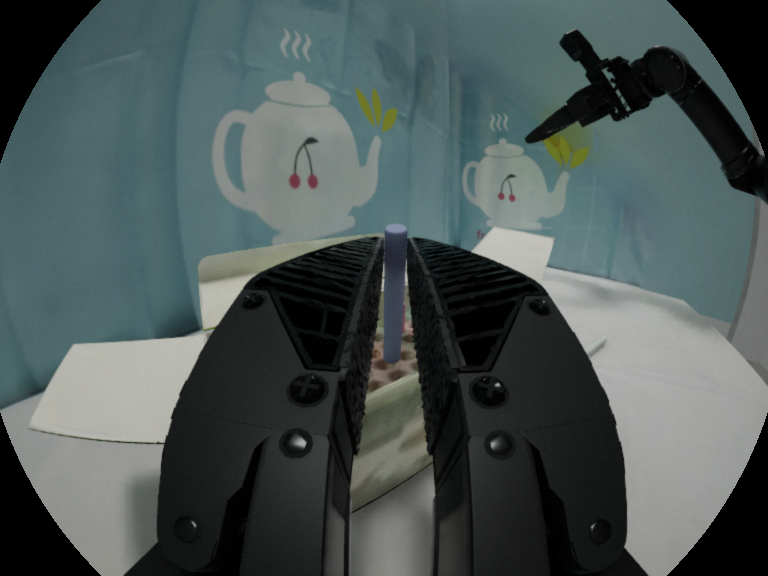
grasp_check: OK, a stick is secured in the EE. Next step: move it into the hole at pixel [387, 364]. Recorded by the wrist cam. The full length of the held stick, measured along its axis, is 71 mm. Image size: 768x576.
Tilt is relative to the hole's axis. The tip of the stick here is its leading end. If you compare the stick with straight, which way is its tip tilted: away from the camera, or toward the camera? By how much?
Away from the camera, 20 degrees
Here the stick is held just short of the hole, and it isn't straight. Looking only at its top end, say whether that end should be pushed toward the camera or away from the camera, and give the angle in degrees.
Away from the camera, 20°
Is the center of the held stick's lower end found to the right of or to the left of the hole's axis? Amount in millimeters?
2 mm right
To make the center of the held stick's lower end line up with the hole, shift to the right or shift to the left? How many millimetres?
2 mm left
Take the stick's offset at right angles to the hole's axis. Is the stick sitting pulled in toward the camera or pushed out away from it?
Pushed out away from the camera, 4 mm.
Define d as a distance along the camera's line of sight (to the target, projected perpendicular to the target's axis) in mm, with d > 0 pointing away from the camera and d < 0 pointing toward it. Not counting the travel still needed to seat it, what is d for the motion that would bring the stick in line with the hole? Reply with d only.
-4
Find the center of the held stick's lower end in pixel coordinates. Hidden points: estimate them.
(391, 357)
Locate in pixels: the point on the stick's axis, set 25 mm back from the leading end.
(393, 322)
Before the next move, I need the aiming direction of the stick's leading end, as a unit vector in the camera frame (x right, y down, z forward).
[0.00, 0.78, 0.62]
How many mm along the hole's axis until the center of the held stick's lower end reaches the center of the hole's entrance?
2 mm
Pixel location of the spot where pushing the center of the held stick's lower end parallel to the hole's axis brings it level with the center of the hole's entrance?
(391, 360)
